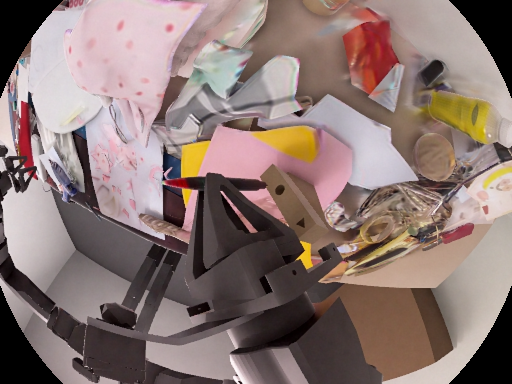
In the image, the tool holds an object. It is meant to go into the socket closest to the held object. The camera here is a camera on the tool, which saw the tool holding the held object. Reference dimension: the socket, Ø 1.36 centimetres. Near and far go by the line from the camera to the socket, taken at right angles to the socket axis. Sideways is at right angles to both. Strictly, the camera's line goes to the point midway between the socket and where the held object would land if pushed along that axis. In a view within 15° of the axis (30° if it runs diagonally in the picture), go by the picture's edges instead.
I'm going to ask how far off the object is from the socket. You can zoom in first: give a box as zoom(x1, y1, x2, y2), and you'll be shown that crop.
zoom(200, 120, 300, 220)
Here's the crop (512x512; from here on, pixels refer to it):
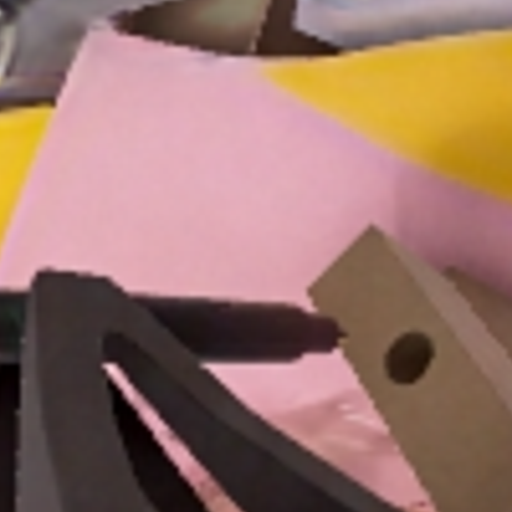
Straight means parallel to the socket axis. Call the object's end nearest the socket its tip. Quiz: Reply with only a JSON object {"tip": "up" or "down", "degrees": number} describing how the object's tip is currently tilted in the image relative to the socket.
{"tip": "up", "degrees": 17}
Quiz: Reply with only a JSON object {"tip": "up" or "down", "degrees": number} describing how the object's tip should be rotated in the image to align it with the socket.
{"tip": "down", "degrees": 17}
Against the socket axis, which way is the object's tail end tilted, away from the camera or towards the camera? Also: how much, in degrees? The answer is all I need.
12° towards
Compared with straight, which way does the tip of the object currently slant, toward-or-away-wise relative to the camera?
Away from the camera
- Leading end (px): (345, 334)
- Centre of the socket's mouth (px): (408, 357)
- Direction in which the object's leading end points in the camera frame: [0.66, -0.01, 0.75]
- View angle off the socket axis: 42°
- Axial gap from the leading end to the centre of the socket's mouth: 22.3 mm
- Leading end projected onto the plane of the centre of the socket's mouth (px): (404, 370)
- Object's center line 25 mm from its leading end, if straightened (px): (266, 287)
